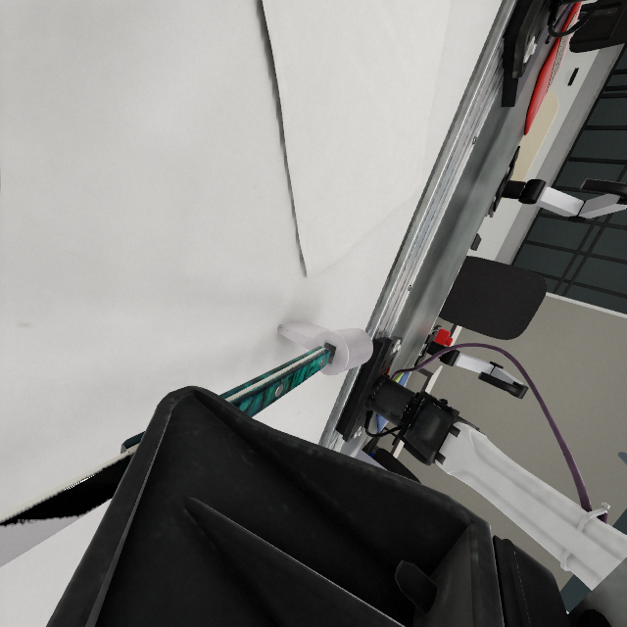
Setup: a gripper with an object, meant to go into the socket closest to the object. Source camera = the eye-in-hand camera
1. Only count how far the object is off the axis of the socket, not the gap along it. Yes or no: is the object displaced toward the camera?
Yes
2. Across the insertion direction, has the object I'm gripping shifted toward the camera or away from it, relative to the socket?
It has shifted toward the camera.
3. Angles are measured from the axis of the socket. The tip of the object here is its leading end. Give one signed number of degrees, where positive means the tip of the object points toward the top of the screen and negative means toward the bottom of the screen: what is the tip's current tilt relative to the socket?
7
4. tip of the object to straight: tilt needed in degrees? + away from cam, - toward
-5°
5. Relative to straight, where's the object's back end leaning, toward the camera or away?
It's leaning toward the camera.
